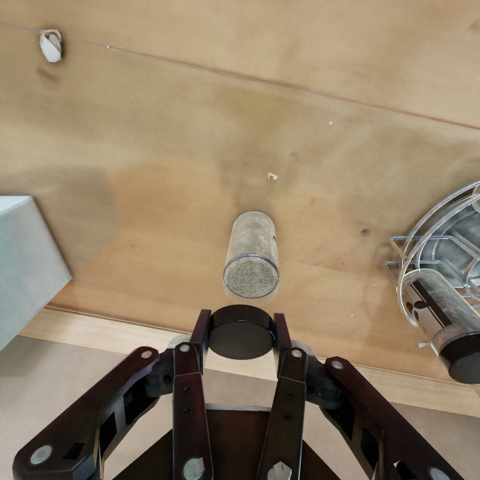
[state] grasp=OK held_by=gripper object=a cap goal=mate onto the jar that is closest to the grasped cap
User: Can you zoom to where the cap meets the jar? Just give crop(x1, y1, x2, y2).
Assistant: crop(160, 230, 320, 390)
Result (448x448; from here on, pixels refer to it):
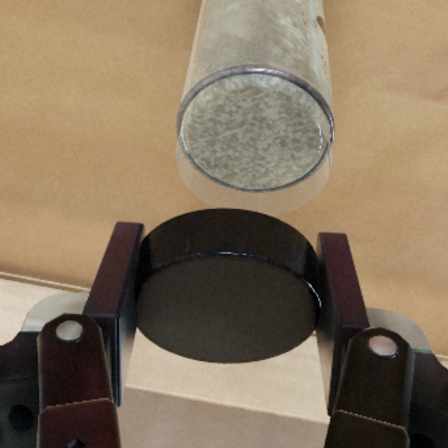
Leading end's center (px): (226, 267)
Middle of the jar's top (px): (253, 161)
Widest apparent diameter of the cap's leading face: 183 px
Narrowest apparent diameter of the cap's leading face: 111 px
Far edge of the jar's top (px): (248, 217)
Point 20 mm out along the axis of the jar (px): (249, 220)
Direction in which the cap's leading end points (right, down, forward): [0.03, -0.59, 0.81]
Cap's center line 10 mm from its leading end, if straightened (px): (223, 302)
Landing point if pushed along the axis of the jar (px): (232, 205)
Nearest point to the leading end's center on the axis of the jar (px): (249, 222)
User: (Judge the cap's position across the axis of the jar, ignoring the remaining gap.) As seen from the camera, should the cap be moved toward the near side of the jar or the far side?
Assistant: near
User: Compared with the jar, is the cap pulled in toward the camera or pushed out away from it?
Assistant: Pushed out
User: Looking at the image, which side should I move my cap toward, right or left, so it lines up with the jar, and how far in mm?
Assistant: Right, 5 mm
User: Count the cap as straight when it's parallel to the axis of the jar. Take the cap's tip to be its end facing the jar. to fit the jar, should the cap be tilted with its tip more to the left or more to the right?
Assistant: right
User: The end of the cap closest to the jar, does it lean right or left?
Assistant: It leans left.
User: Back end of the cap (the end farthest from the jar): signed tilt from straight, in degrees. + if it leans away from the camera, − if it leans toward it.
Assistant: 4.7°
